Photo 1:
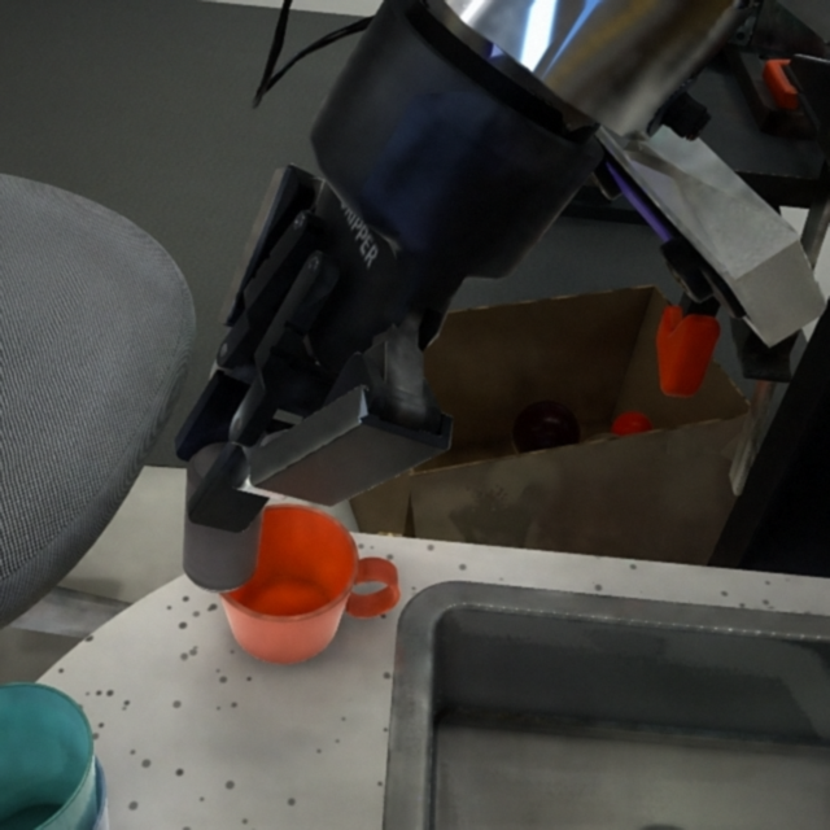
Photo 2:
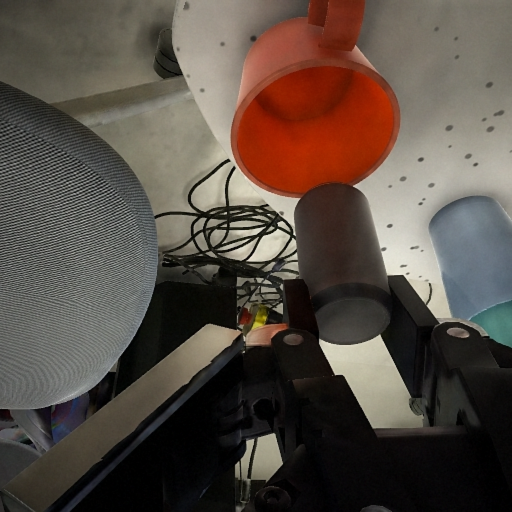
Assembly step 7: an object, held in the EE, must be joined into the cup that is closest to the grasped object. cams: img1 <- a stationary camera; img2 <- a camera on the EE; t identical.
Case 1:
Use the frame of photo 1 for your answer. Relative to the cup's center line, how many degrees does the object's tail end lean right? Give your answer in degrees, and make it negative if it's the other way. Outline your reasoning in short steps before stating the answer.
Leading end at (219, 569)
20 mm back along its center line: (222, 532)
If it were straight, that would be at (217, 535)
The difference has a component of 5.2 px right
At about 2.79 px/mm, that's 5.2 / 2.79 = 1.9 mm
Its tail end leans asin(1.9 / 20) = 5° that way, so its leading end points left
Answer: 5

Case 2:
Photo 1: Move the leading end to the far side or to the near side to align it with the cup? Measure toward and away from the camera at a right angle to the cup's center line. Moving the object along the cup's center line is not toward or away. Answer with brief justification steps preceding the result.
Photo 1: leading end at (219, 569), cup at (285, 558)
Photo 2: leading end at (330, 207), cup at (315, 138)
Let g be the gap along the axis, d the offset away from photo 1's camera, and s the offset to the right in photo 1
s ≈ -25.2 mm
In photo 1 it looks -3.6 mm out along the axis: 0.61 g + 0.79 d + 0.04 s = -3.6
In photo 2 it looks 25.8 mm out along the axis: 0.64 g - 0.28 d - 0.72 s = 25.8
Solving: g = 7.9 mm, d = -9.4 mm
Answer: Far side

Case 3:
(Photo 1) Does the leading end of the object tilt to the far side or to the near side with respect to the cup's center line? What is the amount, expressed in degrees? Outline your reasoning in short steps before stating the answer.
If it were straight, the object would be seen about 37° from end-on
It's seen about 42° from end-on
Its tail end leans 42 - 37 = 5° to the far side, so its leading end points to the near side
Answer: Near side, 5°
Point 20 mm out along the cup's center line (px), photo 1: (285, 526)
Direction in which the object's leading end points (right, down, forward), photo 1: [-0.18, 0.77, 0.61]
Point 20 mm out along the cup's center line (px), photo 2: (324, 177)
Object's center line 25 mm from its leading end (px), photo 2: (338, 254)
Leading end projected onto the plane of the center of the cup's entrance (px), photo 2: (327, 192)
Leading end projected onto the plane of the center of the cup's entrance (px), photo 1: (220, 581)

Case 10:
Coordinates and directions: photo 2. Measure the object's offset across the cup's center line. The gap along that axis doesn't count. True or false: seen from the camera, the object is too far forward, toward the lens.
False

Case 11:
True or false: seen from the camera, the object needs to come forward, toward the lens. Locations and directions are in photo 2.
True
